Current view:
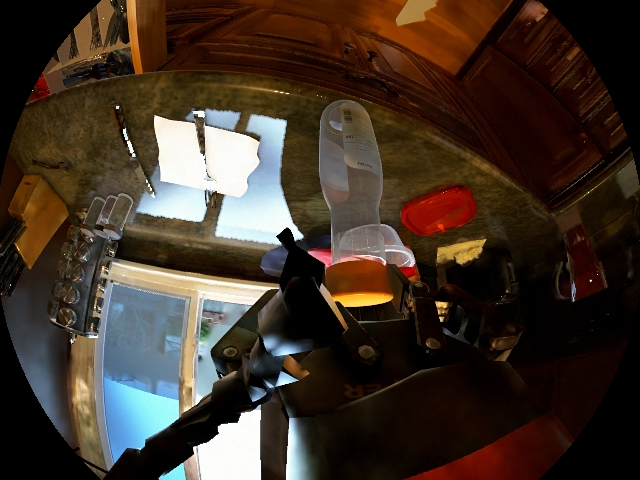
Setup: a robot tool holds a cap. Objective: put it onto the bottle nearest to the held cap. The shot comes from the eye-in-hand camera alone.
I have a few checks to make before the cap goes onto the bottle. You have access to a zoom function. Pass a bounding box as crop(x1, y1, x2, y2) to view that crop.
crop(300, 230, 410, 340)
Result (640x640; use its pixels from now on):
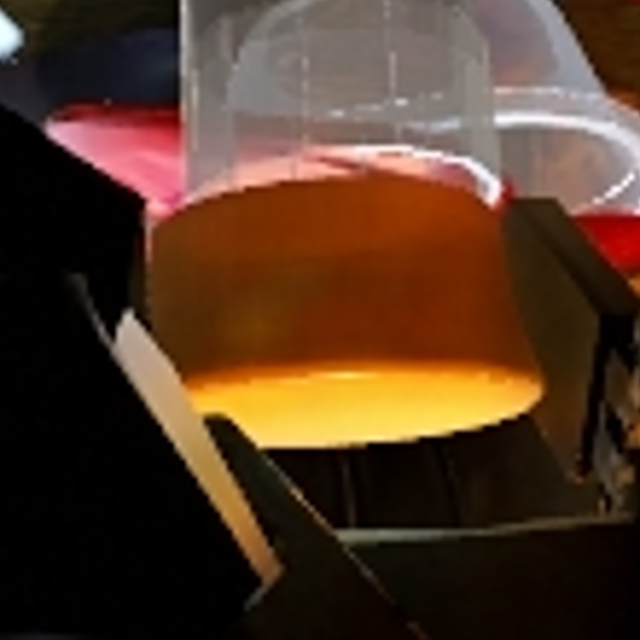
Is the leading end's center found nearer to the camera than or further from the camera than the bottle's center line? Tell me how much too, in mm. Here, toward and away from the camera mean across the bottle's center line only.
Unclear from this view: probably between 1 mm nearer and 9 mm further. A closer look or another angle would help.
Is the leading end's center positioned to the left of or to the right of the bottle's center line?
Left
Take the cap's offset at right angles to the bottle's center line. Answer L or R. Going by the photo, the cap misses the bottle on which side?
L
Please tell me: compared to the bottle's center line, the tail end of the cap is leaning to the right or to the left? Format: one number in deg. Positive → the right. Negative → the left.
1
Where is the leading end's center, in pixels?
[324, 235]
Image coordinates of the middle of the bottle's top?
[343, 205]
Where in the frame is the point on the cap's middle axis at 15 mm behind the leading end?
[331, 349]
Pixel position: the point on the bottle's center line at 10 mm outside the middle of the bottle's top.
[348, 280]
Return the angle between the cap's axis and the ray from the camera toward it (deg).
73
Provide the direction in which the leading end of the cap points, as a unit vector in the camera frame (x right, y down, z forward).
[0.00, -0.90, 0.43]
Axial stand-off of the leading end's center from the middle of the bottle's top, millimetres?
3 mm
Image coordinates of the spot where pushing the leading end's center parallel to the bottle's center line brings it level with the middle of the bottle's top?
[323, 214]
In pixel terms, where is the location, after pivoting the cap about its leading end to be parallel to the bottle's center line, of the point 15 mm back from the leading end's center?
[329, 349]
